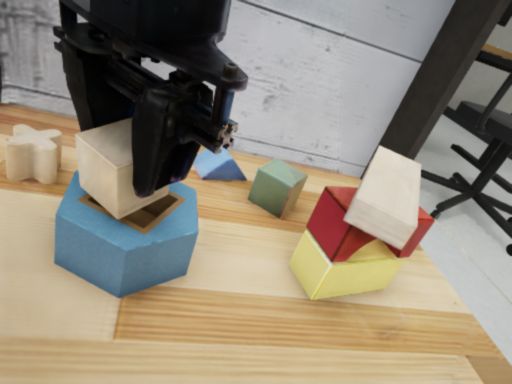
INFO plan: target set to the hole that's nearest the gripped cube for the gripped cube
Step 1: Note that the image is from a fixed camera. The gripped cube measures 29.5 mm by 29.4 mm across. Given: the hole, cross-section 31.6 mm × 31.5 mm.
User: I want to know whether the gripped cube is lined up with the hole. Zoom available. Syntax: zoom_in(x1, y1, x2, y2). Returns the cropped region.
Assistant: zoom_in(0, 110, 230, 340)
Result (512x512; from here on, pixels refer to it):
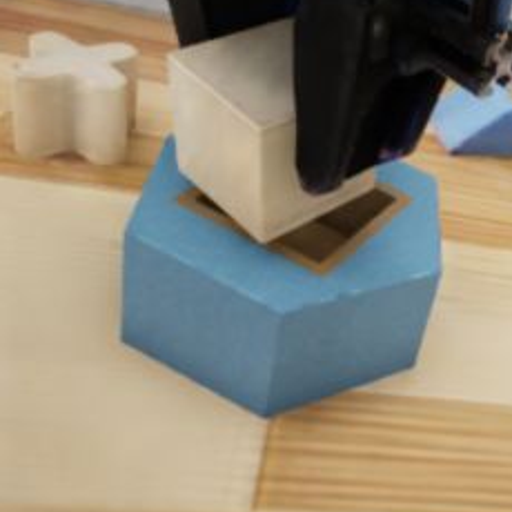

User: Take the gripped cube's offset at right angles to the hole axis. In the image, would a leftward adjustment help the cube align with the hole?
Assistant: No

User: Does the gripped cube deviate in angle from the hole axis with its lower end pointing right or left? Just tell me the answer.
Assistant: Right

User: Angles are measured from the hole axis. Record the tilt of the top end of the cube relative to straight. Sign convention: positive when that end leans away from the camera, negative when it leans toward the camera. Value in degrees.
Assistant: -6°

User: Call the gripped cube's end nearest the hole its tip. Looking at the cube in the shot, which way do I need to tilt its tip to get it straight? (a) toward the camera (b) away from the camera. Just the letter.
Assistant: a

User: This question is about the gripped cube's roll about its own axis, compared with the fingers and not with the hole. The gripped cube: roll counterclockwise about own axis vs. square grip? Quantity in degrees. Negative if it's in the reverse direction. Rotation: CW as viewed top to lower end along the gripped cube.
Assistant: -1

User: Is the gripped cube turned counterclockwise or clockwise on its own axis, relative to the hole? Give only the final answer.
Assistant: Clockwise

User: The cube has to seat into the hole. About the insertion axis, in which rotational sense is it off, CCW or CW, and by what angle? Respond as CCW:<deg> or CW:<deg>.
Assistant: CW:17

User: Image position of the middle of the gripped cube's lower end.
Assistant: [278, 179]

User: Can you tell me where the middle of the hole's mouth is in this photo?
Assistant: [301, 199]

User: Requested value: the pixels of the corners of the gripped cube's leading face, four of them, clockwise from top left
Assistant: [177, 170], [293, 124], [375, 189], [262, 246]

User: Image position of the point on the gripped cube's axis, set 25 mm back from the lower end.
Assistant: [278, 86]

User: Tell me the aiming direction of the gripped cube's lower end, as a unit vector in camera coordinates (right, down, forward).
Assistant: [-0.22, 0.76, 0.62]

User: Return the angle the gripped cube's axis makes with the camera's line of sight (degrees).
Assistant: 49 degrees

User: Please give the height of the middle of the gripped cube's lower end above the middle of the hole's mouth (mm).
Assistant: 5 mm

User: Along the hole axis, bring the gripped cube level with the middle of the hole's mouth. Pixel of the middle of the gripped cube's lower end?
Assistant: [276, 196]

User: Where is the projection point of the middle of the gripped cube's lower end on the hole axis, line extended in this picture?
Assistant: [304, 182]
